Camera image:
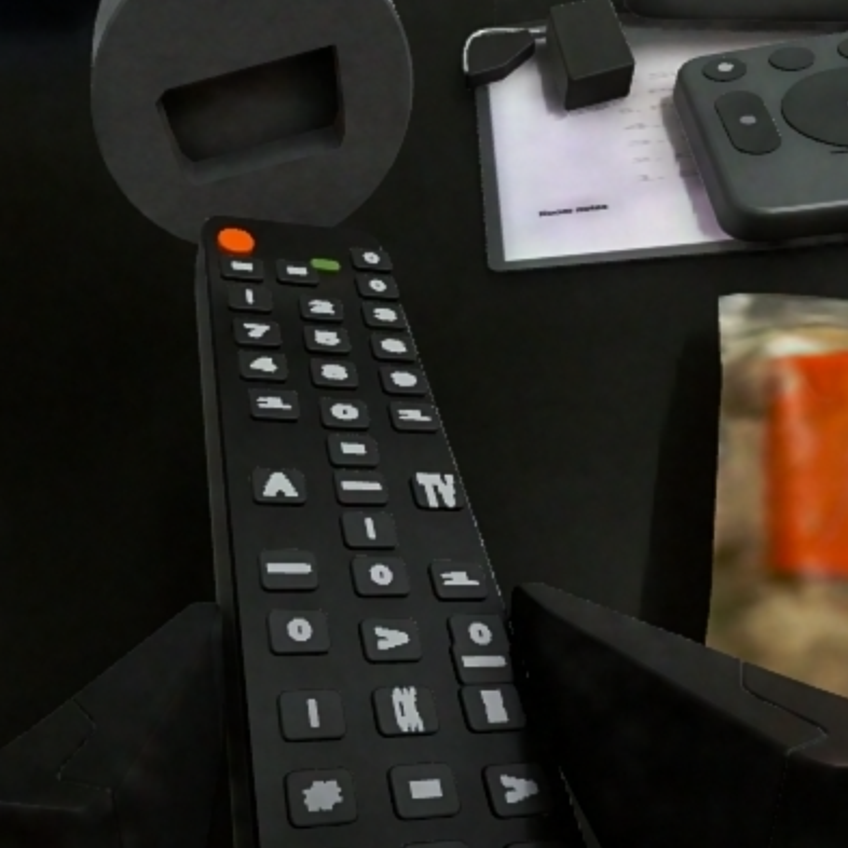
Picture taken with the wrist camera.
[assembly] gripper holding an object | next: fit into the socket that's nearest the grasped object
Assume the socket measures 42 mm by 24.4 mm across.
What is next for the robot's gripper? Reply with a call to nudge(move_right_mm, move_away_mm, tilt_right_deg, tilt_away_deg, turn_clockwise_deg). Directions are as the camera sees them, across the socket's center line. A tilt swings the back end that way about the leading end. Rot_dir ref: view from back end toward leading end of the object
nudge(-0.5, -11.9, 0, 0, -24)
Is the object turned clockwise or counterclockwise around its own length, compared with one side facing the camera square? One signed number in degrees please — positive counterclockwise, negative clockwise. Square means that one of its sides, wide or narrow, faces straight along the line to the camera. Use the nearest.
-22
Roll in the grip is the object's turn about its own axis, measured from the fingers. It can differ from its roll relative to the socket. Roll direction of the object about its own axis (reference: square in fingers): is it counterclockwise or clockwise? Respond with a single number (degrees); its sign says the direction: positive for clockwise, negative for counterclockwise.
14
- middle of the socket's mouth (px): (255, 120)
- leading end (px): (283, 256)
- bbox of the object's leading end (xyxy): [200, 212, 368, 294]
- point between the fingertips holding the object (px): (352, 628)
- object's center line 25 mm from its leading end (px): (298, 336)
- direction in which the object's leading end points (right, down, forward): [-0.12, -0.82, 0.56]
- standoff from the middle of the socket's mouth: 34.7 mm
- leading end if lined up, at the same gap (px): (272, 210)
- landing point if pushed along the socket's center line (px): (265, 166)
